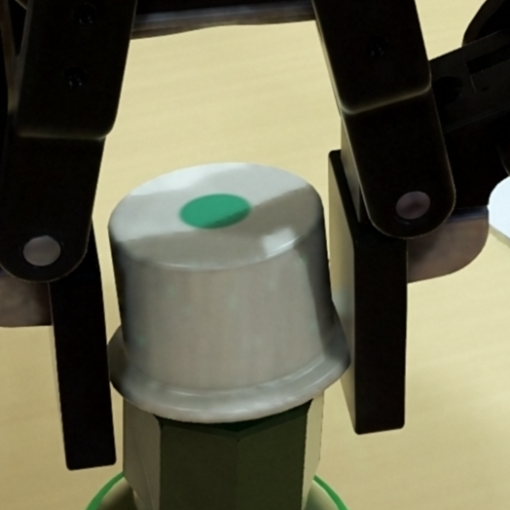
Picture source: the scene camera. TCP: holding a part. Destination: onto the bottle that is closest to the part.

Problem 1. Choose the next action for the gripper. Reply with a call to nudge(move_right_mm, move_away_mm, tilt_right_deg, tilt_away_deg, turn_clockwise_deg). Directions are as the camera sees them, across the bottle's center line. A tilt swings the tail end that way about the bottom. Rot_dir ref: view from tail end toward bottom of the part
nudge(-0.7, 2.1, 8, -9, 0)

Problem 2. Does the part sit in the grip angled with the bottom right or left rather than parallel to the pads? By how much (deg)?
2° right
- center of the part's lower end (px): [231, 354]
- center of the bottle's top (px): [226, 369]
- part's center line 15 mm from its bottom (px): [220, 264]
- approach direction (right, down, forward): [-0.08, 0.78, 0.62]
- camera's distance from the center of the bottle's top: 35.4 cm
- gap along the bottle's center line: 4.6 mm
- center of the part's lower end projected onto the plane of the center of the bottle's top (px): [230, 379]
